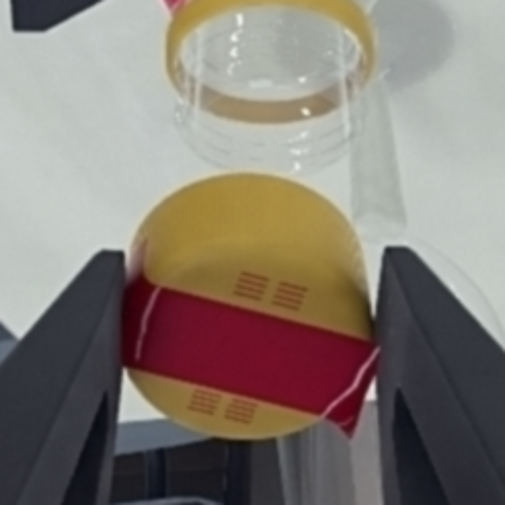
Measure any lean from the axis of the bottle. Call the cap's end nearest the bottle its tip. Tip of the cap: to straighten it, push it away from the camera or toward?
Toward

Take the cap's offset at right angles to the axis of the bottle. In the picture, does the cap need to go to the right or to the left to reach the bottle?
It needs to go to the right.
